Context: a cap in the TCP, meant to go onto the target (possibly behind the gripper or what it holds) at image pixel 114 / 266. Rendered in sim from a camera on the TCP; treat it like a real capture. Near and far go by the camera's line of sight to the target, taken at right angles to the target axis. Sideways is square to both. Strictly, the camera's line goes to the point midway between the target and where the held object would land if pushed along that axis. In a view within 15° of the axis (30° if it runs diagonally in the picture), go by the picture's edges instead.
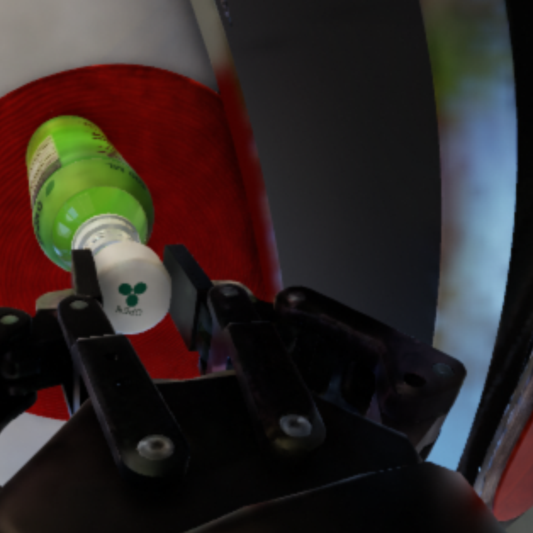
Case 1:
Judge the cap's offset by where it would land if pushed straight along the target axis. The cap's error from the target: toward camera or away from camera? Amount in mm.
Toward camera, 9 mm.
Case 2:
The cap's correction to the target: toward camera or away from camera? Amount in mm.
Away from camera, 9 mm.
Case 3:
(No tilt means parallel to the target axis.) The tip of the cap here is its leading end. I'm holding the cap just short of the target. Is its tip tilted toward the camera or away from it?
Away from the camera.
